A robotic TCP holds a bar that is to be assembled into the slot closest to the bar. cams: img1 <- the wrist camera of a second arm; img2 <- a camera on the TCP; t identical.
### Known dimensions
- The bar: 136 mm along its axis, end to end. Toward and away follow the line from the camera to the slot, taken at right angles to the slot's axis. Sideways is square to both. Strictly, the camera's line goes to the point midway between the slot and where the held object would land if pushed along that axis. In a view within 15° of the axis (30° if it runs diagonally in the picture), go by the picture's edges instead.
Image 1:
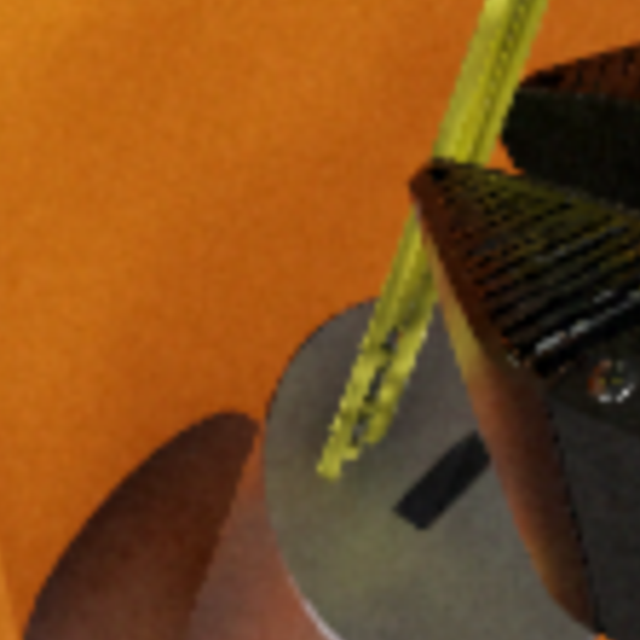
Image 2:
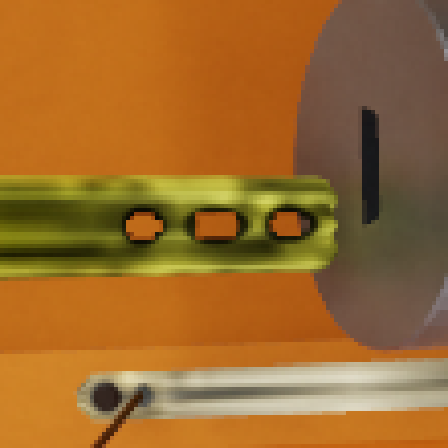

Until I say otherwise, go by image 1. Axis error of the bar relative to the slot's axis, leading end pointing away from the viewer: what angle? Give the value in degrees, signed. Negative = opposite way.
-1
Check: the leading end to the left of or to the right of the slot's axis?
left
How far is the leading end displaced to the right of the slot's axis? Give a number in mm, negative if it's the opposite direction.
-12.4
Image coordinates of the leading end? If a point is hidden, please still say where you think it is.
[354, 454]
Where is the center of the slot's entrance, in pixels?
[445, 482]
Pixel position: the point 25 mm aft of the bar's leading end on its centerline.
[391, 350]
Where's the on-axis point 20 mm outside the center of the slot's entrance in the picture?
[479, 404]
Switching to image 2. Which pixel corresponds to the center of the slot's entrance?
[370, 166]
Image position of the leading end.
[335, 224]
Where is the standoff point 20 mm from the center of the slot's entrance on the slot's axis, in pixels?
[236, 166]
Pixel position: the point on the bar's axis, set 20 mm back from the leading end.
[203, 225]
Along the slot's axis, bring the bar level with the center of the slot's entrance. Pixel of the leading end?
[338, 223]
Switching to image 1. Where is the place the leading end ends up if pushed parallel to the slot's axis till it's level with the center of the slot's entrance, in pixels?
[353, 456]
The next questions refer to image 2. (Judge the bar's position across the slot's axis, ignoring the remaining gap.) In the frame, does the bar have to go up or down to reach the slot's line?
It has to go up in the frame.
